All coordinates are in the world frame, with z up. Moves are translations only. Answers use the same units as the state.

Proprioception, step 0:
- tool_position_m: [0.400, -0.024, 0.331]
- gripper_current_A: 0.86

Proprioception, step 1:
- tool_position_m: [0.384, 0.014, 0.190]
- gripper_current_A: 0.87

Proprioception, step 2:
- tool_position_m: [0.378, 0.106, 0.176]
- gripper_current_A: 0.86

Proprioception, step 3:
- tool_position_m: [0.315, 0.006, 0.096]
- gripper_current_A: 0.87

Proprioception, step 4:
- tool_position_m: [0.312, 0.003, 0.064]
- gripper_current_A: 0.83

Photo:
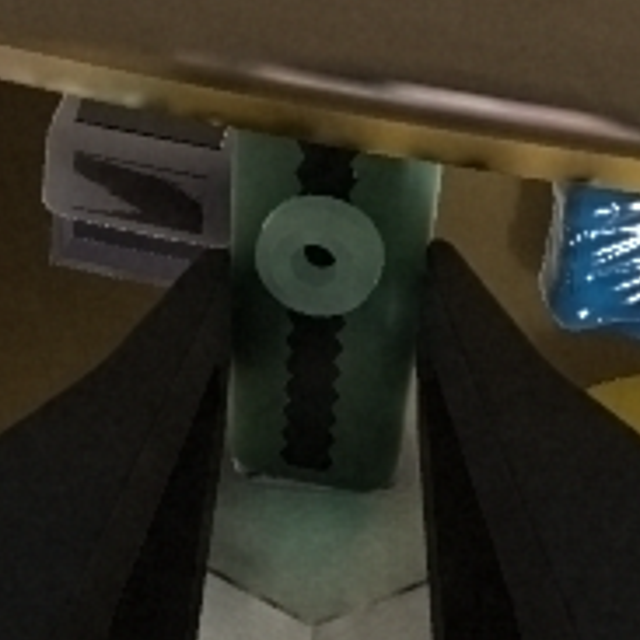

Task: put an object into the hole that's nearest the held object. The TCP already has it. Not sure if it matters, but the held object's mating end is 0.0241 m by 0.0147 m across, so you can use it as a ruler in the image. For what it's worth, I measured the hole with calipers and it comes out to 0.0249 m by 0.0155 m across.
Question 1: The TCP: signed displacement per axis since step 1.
[-0.072, -0.011, -0.126]
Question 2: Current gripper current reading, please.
0.83 A
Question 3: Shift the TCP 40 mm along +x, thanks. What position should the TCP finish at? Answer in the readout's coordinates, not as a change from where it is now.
[0.352, 0.003, 0.064]
